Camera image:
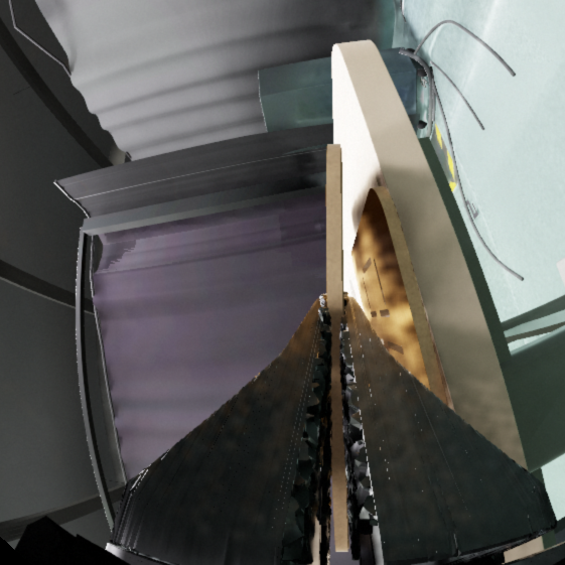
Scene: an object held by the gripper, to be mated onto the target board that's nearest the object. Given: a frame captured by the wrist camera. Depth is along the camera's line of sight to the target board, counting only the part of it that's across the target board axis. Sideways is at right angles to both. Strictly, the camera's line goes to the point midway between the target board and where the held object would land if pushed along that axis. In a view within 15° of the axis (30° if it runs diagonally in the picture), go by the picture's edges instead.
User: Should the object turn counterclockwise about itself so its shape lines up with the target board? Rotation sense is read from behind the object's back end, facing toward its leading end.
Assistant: yes
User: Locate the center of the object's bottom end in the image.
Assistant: (342, 338)
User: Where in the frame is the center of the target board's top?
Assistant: (391, 367)
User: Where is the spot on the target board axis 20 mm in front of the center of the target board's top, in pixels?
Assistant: (350, 377)
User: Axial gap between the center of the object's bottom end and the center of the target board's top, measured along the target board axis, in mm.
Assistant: 19 mm
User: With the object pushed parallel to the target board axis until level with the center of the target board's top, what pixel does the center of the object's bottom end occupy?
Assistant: (384, 328)
